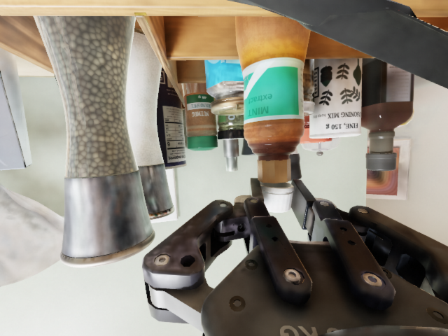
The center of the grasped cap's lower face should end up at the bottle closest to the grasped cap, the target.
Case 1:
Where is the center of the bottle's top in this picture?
(274, 180)
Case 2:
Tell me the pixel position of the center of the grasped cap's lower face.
(274, 183)
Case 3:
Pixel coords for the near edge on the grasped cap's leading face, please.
(274, 188)
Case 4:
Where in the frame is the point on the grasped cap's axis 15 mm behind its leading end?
(273, 201)
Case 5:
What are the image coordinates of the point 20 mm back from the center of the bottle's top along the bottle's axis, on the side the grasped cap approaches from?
(274, 205)
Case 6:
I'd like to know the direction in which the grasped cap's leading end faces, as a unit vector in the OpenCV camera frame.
[0.04, -0.99, -0.15]
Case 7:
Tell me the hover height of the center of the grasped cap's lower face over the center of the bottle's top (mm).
3.8 mm
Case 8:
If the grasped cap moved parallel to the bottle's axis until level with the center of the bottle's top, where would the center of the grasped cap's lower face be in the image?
(274, 179)
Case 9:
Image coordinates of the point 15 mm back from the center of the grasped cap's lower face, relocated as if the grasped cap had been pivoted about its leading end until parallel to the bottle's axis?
(275, 202)
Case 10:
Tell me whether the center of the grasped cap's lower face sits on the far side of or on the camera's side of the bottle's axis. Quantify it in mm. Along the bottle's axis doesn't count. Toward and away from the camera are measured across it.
Unclear from this view: somewhere between 4.0 mm to the camera's side and 15.0 mm to the far side. I'd look again from closer, or from another side.
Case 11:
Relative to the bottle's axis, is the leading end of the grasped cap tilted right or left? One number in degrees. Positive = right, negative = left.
5.6
